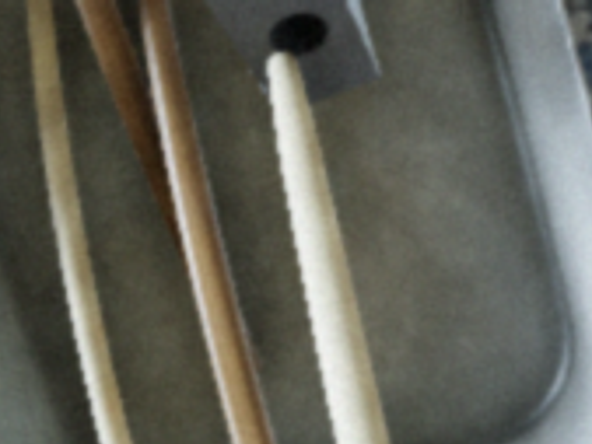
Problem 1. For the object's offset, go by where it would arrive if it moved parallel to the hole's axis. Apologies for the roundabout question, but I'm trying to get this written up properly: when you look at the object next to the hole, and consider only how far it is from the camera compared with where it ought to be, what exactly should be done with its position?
Move it closer to the camera

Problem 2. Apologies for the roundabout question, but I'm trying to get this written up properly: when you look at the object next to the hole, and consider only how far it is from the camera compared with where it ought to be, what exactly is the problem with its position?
It's too far from the camera

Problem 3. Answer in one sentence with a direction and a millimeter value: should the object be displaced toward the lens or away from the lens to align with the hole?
It should be displaced 3.1 mm toward the lens.

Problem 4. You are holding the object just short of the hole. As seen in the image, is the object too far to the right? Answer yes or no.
No

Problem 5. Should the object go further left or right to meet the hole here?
right
